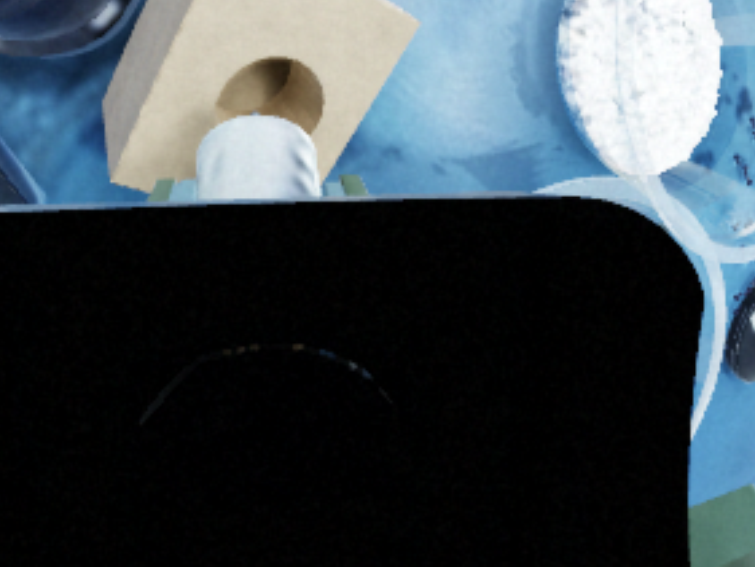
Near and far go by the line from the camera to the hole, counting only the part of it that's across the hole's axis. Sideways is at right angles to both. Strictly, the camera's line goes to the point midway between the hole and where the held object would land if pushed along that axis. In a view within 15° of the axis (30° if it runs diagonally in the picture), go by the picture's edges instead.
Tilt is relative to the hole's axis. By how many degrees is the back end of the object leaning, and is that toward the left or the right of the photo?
18°, toward the left.
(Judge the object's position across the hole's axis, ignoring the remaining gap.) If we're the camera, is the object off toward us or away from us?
toward us
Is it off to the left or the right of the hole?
left
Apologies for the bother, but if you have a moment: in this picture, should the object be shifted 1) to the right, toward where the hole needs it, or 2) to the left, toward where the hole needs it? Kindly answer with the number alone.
1
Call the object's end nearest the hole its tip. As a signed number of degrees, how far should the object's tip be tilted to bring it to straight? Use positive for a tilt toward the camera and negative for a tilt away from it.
-5°
